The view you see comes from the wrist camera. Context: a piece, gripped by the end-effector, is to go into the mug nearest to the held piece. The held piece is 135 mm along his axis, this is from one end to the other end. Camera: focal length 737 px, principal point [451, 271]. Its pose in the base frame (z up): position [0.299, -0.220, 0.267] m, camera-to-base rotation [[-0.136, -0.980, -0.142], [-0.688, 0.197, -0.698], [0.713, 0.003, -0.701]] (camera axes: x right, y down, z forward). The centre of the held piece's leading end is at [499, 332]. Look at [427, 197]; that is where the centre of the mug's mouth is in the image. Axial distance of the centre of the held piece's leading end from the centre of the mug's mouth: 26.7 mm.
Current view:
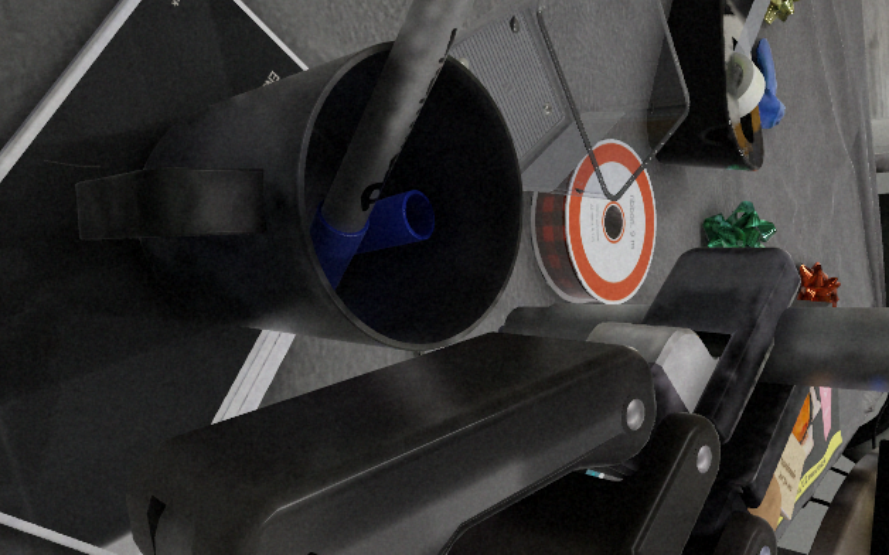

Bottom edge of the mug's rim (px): [428, 344]
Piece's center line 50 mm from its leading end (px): [686, 340]
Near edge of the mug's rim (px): [303, 187]
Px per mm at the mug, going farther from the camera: 2.7
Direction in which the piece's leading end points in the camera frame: [-0.66, 0.03, 0.75]
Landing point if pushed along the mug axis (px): [424, 326]
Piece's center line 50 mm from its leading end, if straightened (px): [694, 347]

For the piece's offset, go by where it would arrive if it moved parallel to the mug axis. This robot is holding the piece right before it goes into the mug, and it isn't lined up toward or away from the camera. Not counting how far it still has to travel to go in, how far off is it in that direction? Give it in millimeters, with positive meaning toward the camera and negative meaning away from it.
+2 mm

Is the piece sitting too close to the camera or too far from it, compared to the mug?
Too close

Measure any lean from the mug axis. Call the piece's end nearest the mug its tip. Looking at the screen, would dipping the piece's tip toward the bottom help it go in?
No

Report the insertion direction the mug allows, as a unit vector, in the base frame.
[0.00, 0.00, -1.00]

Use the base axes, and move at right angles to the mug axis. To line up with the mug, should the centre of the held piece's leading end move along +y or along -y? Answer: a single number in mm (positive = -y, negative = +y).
8

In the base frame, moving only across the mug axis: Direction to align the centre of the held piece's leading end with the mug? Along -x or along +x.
+x

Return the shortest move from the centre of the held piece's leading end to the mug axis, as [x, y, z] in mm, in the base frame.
[33.7, -7.9, 0.0]

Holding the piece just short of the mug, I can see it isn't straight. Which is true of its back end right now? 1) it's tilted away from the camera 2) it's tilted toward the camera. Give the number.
2

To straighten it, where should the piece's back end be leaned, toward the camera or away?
It should be leaned away from the camera.
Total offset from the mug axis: 35 mm
